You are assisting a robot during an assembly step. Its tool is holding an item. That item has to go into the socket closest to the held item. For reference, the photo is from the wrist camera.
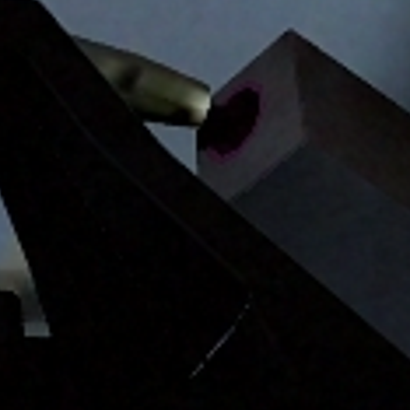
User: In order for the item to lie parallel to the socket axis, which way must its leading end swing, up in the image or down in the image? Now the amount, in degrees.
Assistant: Down, 16.9 degrees

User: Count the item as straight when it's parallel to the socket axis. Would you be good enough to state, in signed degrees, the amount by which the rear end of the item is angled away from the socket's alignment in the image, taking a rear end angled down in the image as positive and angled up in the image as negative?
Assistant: +16.9°

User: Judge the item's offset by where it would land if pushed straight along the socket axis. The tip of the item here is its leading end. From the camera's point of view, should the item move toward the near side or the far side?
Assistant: Toward the near side.

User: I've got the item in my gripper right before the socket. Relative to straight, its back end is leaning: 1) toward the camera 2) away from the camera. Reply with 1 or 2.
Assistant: 2

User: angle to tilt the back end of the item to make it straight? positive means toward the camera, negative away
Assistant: +11.2°
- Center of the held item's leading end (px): (202, 106)
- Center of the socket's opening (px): (235, 121)
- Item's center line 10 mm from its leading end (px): (138, 87)
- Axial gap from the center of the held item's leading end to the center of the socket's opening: 4 mm
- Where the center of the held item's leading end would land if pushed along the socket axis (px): (223, 120)
